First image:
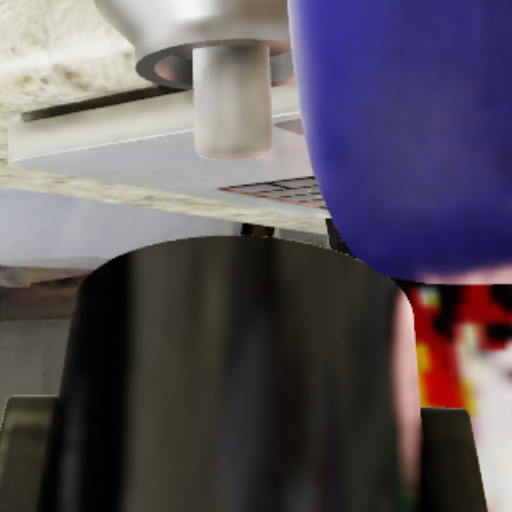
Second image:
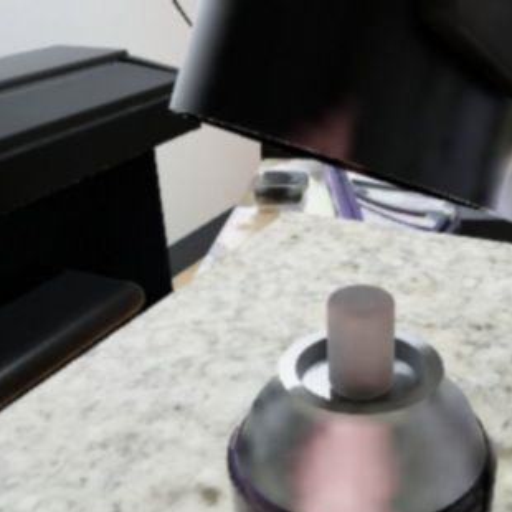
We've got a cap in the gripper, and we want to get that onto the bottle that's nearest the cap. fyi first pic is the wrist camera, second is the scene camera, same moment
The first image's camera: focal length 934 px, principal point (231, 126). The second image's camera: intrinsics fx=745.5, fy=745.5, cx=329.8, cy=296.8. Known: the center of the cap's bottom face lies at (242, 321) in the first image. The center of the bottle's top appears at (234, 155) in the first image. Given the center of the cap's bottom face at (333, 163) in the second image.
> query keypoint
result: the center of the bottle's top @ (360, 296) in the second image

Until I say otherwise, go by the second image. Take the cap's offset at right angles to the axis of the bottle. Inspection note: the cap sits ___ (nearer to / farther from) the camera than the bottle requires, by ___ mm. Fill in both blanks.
Nearer to, 3.4 mm
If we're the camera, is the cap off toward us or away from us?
toward us
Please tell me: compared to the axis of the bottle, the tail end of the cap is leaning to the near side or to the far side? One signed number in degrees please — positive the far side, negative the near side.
19
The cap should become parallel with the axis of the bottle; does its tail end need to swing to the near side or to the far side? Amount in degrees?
near side, 19 deg
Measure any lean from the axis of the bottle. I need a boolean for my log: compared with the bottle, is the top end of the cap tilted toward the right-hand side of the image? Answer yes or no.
yes
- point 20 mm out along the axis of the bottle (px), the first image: (239, 288)
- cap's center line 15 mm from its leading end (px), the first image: (238, 417)
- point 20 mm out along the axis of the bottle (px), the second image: (360, 186)
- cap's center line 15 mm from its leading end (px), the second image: (364, 67)
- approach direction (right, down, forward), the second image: [0.02, 0.89, 0.46]
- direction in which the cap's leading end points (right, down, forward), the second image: [-0.31, 0.94, 0.15]
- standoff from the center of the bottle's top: 24.9 mm
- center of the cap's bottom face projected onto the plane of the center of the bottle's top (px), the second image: (336, 306)
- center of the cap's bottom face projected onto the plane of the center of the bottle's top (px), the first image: (236, 161)
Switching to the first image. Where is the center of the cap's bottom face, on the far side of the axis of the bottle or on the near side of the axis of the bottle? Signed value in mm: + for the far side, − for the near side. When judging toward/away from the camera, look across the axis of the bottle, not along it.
5.3
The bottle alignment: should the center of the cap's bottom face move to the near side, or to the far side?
near side
